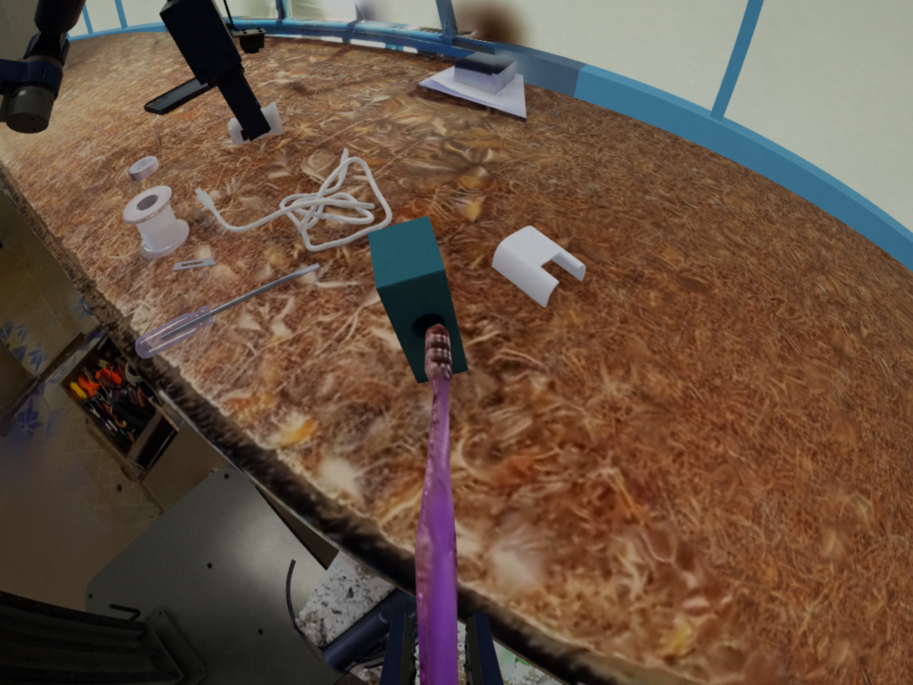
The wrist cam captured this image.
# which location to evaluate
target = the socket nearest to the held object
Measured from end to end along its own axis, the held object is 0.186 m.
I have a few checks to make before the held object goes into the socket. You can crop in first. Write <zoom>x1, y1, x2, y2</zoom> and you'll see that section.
<zoom>360, 280, 520, 440</zoom>
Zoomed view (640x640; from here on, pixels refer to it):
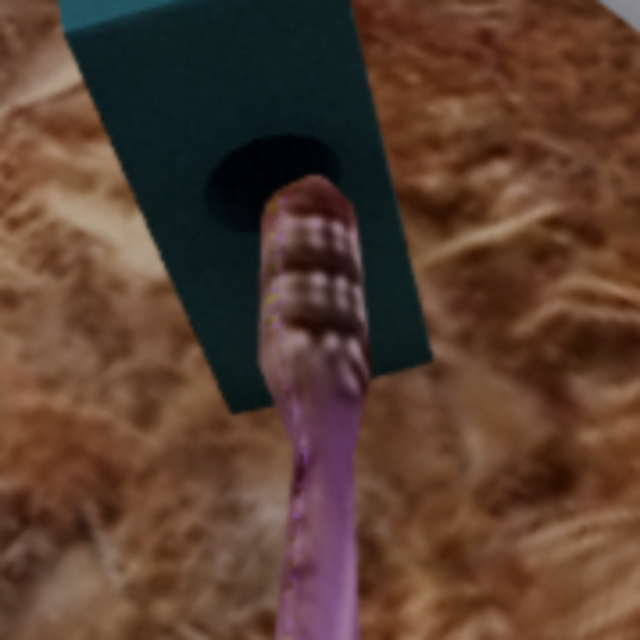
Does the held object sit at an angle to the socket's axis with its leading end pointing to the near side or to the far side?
far side
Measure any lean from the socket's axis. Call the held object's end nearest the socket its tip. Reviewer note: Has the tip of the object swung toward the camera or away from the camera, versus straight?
The tip has swung 7° away from the camera.
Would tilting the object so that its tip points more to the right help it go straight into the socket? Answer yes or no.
no
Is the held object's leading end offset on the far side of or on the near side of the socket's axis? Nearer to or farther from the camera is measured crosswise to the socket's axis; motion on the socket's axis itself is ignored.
near side
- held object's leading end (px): [310, 195]
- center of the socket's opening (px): [270, 185]
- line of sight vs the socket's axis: 53°
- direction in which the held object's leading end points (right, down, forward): [-0.03, -0.76, 0.65]
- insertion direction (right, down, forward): [-0.23, -0.79, 0.56]
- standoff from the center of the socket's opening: 4.3 mm
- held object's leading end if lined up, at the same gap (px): [276, 212]
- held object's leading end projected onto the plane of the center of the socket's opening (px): [303, 168]
